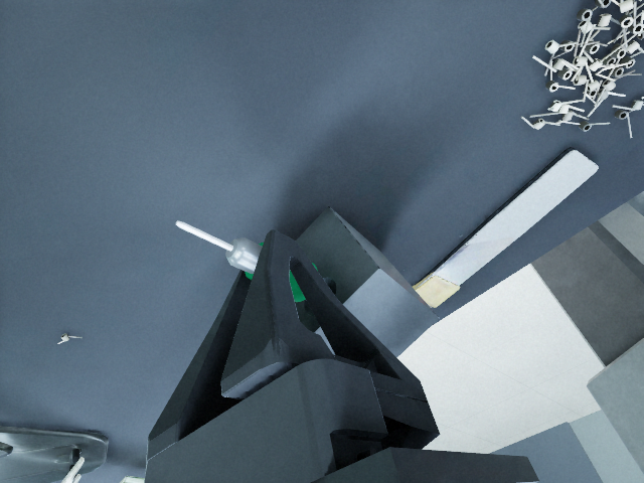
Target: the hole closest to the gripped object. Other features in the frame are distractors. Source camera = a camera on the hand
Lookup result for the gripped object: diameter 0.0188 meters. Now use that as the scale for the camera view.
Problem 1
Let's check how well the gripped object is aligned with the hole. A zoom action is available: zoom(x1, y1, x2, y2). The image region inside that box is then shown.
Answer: zoom(100, 150, 330, 380)
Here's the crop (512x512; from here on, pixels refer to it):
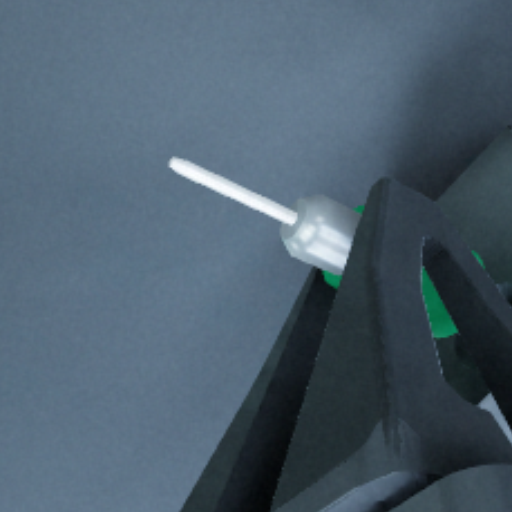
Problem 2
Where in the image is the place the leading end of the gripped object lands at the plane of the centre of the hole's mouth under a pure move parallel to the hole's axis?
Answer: x=487, y=315
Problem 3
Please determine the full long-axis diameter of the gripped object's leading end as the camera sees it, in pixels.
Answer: 95
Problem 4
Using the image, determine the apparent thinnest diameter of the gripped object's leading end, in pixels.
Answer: 56
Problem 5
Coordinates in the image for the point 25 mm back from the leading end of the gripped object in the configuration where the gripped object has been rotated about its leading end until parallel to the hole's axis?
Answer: x=364, y=233
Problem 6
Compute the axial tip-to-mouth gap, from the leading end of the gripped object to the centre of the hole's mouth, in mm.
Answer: 9.4
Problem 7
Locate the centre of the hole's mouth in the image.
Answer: x=489, y=325
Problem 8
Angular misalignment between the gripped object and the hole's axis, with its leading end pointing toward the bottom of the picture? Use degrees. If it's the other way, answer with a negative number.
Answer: -7.1
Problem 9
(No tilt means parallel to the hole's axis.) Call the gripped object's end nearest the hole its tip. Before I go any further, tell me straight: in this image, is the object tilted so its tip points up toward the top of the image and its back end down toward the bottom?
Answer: Yes
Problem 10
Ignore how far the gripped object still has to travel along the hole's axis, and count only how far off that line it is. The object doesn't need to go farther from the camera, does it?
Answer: No, it doesn't.
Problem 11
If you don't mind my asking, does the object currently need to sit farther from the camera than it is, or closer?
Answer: closer
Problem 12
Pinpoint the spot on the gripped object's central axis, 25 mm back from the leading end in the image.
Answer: x=357, y=248
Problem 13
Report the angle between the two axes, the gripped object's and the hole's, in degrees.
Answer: 7.2
